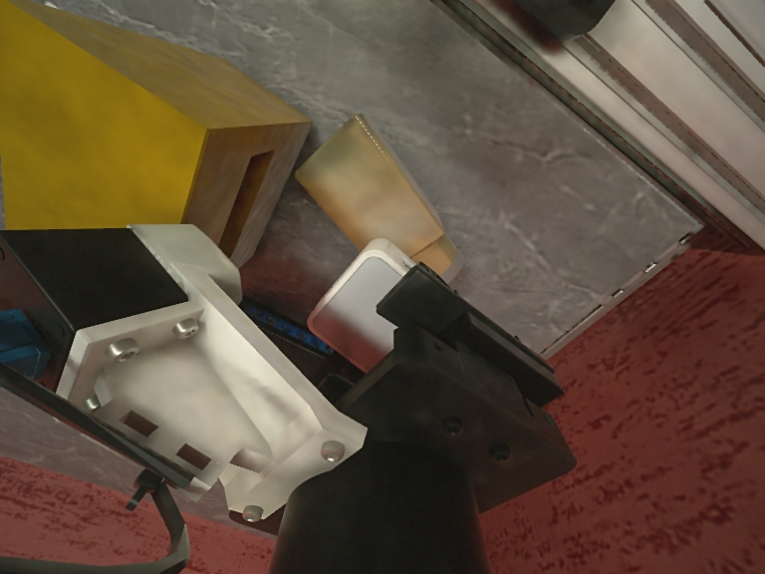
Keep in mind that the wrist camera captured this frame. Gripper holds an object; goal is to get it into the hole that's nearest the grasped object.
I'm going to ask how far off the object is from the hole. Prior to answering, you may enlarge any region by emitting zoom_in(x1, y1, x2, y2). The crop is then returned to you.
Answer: zoom_in(150, 130, 430, 410)
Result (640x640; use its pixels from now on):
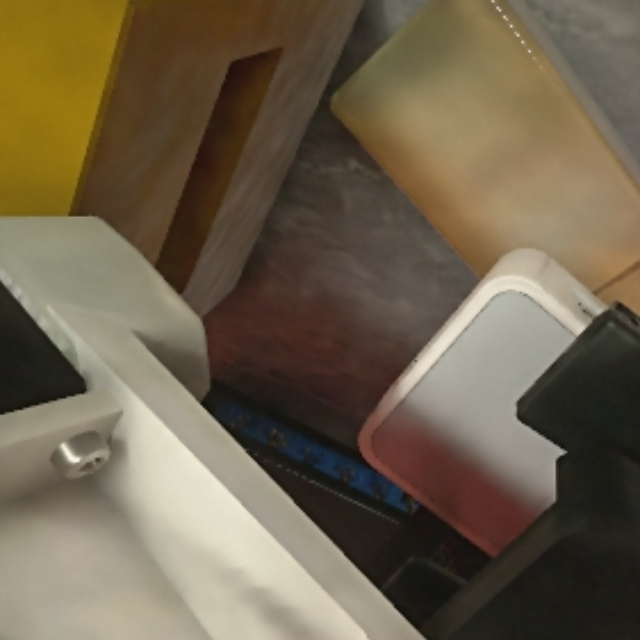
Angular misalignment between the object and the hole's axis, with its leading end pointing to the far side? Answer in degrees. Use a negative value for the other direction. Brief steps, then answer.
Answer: If it were straight, the object would be seen about 95° from end-on
It's seen about 93° from end-on
Its back end leans 95 - 93 = 2° to the near side, so its leading end points to the far side
Final answer: +2
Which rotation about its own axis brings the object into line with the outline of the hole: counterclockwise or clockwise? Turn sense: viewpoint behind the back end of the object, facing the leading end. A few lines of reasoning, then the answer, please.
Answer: Across its leading end, its midline runs from (368, 416) to (504, 257)
Matched to the hole, that would run from (369, 414) to (503, 258)
So it's rolled about 2° clockwise
Final answer: Counterclockwise
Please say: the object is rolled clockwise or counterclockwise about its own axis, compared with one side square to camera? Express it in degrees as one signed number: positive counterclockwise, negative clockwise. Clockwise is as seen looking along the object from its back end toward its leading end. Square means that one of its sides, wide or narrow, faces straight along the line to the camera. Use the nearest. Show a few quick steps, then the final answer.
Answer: Across its leading end, its midline runs from (368, 416) to (504, 257)
Square to the camera, that would run from (354, 436) to (505, 251)
So it's rolled about 30° counterclockwise
Final answer: +30
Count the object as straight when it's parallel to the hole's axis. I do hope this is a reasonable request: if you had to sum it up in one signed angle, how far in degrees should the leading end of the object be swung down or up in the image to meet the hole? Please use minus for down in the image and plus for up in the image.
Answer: -8°
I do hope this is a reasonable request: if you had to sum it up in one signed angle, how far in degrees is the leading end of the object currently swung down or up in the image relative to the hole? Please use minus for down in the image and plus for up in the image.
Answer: +8°
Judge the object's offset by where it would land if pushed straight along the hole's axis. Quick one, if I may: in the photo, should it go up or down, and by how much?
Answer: Up, 2.6 mm
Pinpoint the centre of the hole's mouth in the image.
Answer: (204, 196)
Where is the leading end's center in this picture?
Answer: (431, 342)
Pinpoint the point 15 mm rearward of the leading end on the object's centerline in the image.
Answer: (476, 379)
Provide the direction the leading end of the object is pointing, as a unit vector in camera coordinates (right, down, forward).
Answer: [-0.76, -0.62, -0.18]
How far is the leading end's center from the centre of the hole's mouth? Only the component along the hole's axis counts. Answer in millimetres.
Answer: 61.4 mm
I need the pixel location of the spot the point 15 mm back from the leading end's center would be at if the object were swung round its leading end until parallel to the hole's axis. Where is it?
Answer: (481, 372)
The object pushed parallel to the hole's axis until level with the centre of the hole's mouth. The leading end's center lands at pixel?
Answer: (203, 208)
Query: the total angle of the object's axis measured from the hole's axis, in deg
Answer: 8
